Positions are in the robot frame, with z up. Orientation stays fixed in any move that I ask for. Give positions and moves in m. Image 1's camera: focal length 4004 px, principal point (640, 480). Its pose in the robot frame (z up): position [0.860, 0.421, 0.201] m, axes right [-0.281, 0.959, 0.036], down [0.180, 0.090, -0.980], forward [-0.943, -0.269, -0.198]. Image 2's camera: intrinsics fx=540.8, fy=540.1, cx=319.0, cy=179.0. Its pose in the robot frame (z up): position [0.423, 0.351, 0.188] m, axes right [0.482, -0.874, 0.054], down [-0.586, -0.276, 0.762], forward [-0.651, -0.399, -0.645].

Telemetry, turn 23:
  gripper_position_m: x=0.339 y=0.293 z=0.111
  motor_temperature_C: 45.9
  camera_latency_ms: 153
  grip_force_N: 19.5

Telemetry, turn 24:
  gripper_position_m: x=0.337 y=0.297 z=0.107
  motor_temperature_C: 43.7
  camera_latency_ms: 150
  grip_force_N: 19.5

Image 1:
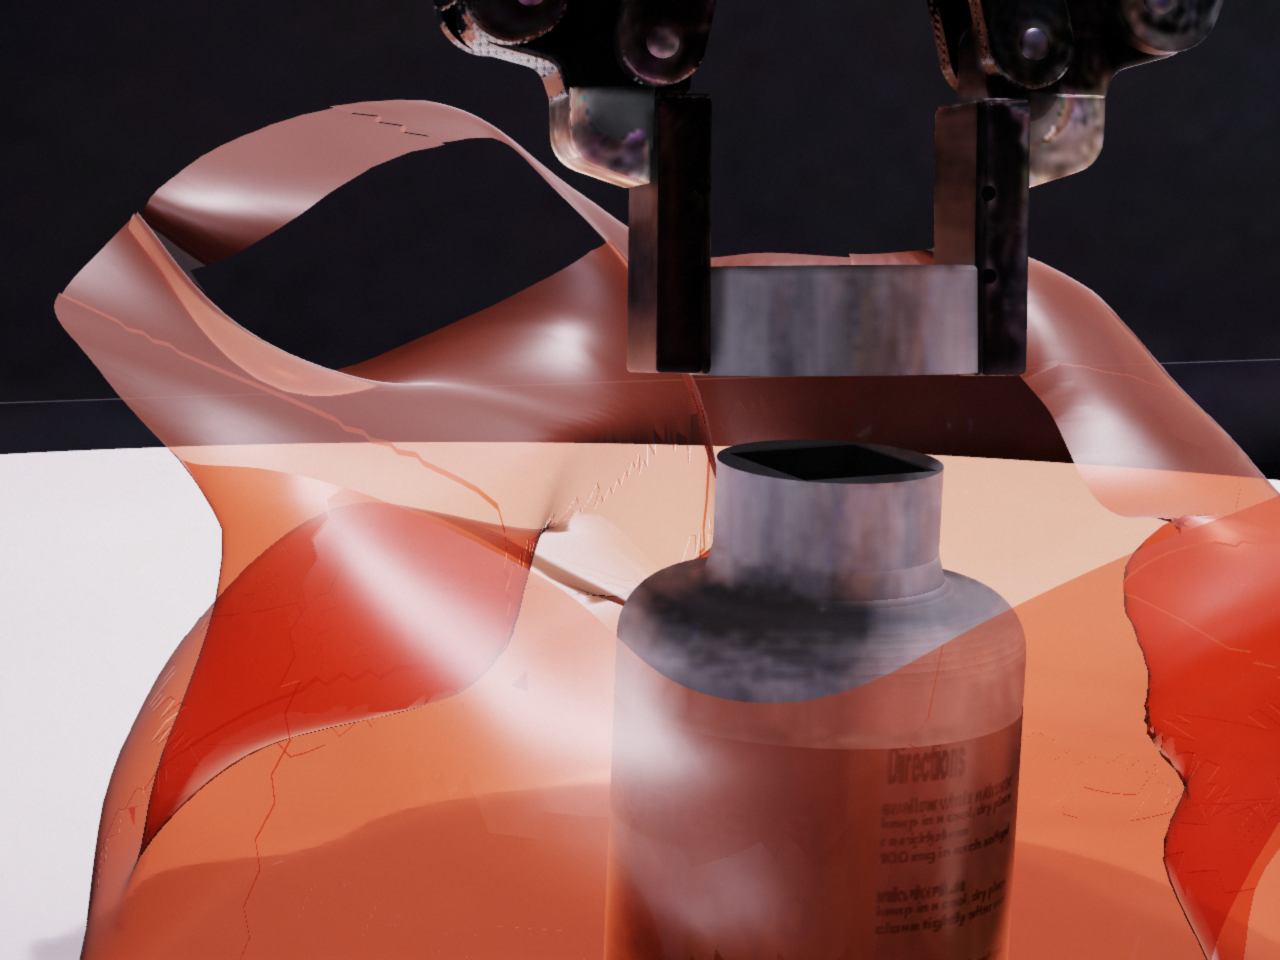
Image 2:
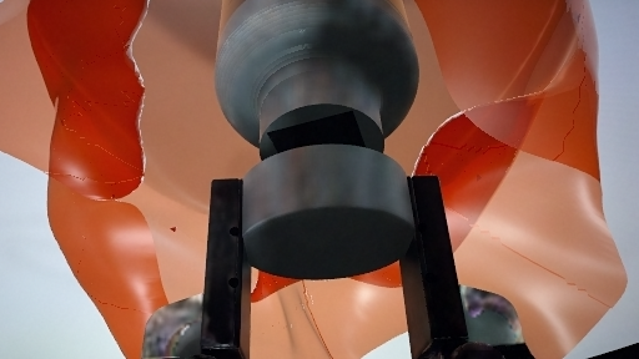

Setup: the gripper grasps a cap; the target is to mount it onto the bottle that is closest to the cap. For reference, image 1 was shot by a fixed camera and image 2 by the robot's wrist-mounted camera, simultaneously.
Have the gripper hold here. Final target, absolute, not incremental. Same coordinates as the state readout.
x=0.337 y=0.297 z=0.107

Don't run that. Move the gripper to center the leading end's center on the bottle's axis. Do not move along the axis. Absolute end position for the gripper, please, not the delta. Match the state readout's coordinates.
x=0.339 y=0.297 z=0.107
